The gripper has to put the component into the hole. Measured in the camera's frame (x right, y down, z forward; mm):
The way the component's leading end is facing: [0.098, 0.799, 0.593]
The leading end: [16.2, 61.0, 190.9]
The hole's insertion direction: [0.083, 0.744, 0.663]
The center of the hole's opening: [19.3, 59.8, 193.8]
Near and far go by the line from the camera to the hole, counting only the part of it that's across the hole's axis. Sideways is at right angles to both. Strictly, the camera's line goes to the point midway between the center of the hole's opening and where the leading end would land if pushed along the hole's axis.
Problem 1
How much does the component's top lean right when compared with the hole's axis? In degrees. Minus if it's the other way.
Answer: -1

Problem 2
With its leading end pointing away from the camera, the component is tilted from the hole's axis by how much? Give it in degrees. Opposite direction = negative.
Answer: -5

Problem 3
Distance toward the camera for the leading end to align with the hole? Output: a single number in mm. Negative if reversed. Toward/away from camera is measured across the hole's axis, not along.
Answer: -3

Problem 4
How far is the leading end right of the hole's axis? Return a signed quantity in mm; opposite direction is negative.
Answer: -3
